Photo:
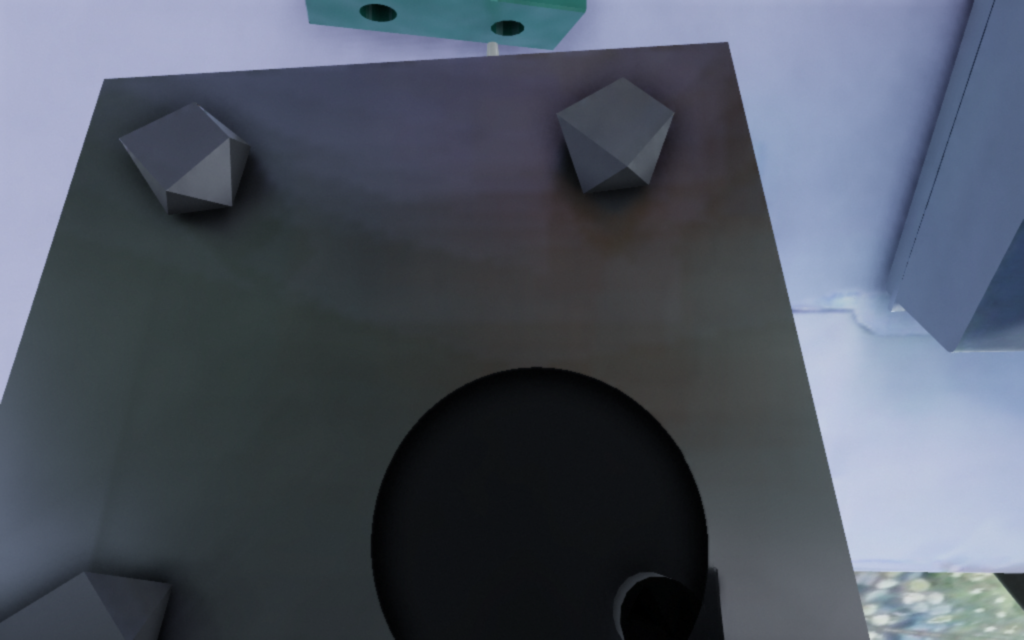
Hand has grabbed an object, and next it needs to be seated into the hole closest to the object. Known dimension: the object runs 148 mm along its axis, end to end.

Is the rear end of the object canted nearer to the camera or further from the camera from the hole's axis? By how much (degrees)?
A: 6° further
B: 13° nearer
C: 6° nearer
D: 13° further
C
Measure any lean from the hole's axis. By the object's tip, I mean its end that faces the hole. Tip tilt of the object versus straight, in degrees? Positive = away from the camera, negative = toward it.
+6°
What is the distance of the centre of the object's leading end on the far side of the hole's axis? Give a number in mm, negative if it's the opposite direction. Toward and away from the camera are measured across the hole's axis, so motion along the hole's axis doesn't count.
0.0
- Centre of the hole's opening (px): (507, 28)
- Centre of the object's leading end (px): (492, 44)
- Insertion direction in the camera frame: [-0.01, -1.00, -0.08]
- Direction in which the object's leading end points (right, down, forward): [-0.04, -1.00, 0.02]
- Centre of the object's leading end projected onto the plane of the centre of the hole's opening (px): (492, 28)
